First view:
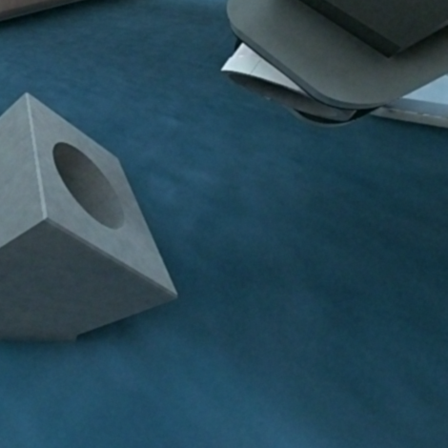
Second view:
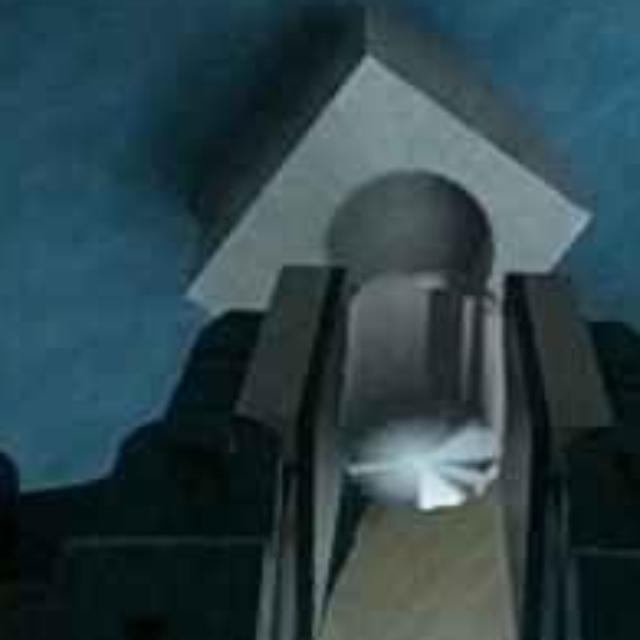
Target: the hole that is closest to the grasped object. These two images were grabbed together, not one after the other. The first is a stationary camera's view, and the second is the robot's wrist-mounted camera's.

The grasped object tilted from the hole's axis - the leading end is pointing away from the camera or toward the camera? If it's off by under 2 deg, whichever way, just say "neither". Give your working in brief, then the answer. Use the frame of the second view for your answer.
Leading end at [425, 326]
10 mm back along its center line: [423, 398]
If it were straight, that would be at [430, 366]
The difference has a component of 34.6 px away from the camera
At about 9.41 px/mm, that's 34.6 / 9.41 = 3.7 mm
Its rear end leans asin(3.7 / 10) = 22° that way, so its leading end points toward the camera
Final answer: Toward

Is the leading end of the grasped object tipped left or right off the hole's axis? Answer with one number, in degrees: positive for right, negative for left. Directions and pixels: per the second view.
6

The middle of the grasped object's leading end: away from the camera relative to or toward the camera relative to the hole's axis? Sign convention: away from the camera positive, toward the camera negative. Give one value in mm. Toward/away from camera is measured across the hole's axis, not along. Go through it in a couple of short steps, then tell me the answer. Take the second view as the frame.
The second view: leading end at [425, 326], hole at [409, 251]
The first view: leading end at [277, 94], hole at [88, 182]
Let g be the gap along the axis, d the offset away from the second view's camera, and s the offset to the right in the second view
s ≈ 1.0 mm
In the second view it looks 7.9 mm out along the axis: 0.34 g + 0.94 d - 0.01 s = 7.9
In the first view it looks 32.9 mm out along the axis: 0.93 g + 0.01 d - 0.38 s = 32.9
Solving: g = 35.8 mm, d = -4.5 mm
Final answer: -4.5
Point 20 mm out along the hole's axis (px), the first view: [169, 129]
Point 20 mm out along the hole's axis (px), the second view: [415, 310]
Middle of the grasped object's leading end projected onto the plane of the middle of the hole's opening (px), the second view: [413, 217]
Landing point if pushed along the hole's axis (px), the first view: [100, 201]

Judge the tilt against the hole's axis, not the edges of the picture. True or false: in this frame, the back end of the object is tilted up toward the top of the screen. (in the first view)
True

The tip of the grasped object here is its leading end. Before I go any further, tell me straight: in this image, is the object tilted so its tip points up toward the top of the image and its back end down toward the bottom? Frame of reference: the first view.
No
